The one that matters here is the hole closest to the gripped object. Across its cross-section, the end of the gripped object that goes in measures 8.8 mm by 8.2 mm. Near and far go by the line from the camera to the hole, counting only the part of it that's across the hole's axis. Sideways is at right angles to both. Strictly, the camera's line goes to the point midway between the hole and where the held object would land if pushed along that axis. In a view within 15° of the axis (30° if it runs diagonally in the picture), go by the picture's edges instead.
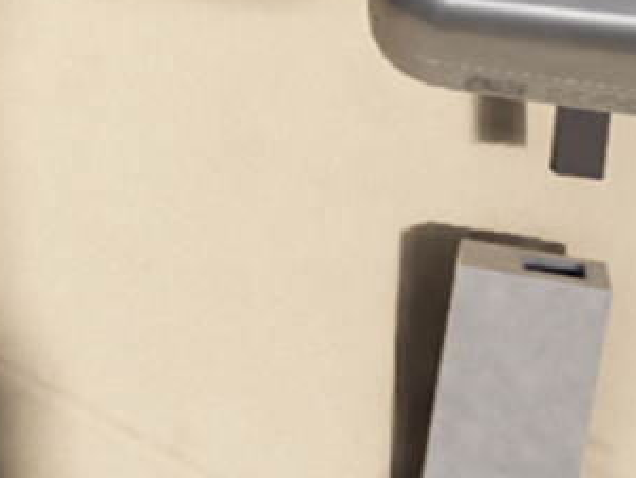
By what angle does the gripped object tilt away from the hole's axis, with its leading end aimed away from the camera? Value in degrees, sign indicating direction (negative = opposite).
-6.2

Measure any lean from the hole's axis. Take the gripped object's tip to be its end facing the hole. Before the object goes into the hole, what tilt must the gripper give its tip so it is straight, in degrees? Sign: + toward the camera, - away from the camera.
-6.2°

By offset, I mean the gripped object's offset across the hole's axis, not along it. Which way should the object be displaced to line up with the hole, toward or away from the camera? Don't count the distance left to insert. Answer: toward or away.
away

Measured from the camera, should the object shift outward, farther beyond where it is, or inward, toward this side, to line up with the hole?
Outward

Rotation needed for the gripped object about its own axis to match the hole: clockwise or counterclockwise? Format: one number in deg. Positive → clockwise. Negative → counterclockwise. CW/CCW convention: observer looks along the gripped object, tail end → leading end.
+2.4
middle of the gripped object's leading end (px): (575, 175)
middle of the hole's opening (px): (554, 266)
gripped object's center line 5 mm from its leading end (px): (579, 145)
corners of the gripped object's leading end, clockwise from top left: (548, 169), (598, 175), (604, 180), (553, 175)
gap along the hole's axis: 18 mm
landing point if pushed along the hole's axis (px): (558, 275)
